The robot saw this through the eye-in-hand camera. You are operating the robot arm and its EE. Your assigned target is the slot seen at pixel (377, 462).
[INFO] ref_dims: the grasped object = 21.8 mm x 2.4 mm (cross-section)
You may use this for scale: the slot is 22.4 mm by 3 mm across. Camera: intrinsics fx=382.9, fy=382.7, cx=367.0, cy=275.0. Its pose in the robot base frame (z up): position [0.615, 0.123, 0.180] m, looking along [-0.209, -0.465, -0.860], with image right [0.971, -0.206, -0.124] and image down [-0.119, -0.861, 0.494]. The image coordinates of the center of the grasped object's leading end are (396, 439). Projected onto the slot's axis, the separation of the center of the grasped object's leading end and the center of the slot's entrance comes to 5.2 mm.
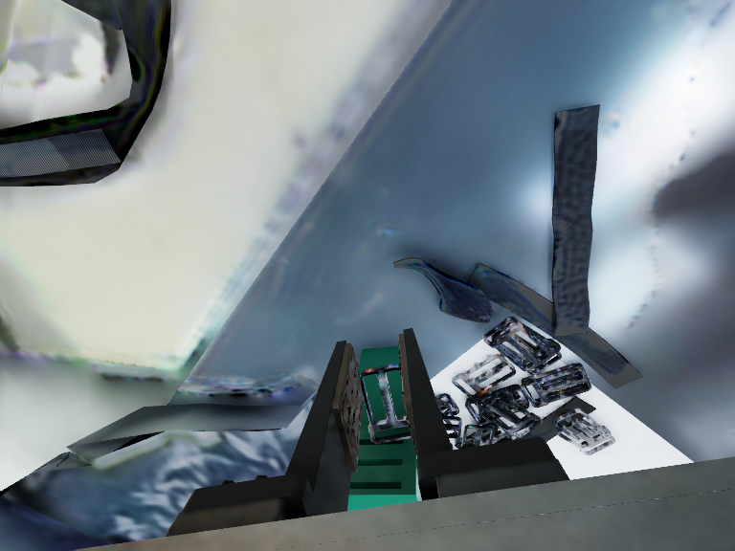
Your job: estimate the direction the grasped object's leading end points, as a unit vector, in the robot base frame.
[0.04, -0.98, 0.22]
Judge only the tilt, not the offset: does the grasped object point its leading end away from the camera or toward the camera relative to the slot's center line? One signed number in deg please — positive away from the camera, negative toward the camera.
-13
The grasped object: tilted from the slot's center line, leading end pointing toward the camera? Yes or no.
Yes
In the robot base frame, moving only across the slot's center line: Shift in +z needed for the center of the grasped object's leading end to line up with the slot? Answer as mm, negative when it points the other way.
7.3
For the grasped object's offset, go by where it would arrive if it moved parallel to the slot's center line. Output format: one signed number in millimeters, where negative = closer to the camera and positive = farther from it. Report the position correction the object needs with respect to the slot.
-4.0
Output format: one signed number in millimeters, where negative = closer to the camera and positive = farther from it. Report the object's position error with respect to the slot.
4.0
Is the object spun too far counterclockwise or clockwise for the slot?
Counterclockwise
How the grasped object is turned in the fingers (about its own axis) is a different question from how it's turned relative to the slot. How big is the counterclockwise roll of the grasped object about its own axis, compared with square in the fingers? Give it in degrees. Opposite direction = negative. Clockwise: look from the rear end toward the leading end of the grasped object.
2
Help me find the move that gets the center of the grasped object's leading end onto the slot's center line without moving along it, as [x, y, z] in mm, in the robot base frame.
[-9.1, 0.0, 7.3]
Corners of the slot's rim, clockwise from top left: (352, 459), (402, 458), (402, 465), (351, 466)
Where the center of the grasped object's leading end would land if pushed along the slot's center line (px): (398, 447)
